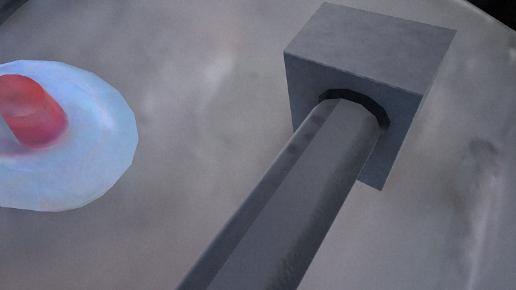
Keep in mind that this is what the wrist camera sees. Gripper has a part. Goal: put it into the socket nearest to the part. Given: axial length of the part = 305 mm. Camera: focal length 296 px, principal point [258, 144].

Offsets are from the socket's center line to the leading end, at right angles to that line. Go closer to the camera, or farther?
Closer.

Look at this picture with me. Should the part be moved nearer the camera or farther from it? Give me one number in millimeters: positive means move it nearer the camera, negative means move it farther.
+3.7 mm

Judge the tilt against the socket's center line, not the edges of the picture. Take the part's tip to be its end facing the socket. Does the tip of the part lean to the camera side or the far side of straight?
It leans to the far side, by 11.5°.
